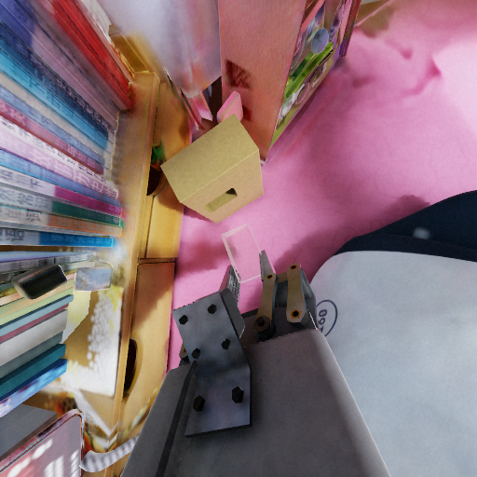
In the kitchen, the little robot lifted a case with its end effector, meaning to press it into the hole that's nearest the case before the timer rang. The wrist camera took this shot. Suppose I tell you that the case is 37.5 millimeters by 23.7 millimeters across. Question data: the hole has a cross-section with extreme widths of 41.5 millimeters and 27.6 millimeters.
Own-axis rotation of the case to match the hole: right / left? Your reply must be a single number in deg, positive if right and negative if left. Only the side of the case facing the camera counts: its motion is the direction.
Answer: -3
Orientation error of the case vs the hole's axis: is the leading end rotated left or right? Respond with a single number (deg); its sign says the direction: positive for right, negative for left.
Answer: 8
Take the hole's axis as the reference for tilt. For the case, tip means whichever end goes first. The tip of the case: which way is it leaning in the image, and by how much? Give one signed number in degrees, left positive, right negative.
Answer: -8°
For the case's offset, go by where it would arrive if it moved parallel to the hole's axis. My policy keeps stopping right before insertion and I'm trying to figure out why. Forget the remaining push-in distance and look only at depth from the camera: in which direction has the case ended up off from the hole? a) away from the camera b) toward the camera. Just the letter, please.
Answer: a
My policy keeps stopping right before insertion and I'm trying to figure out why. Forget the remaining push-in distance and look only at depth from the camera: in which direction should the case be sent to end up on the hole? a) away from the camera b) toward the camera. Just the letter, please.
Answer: b
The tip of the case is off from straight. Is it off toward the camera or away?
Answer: away
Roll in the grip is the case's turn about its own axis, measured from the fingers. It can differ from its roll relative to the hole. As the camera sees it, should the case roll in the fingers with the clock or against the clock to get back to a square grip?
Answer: against the clock
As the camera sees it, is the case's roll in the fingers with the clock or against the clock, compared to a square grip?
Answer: with the clock
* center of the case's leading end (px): x=235, y=230
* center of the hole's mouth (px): x=221, y=201
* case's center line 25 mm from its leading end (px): x=242, y=248
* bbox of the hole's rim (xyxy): [201, 186, 238, 213]
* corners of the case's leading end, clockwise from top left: x=220, y=233, x=247, y=221, x=250, y=227, x=224, y=237
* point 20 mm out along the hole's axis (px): x=229, y=215
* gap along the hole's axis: 33.9 mm
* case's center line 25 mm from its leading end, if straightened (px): x=245, y=247
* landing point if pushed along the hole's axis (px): x=222, y=208
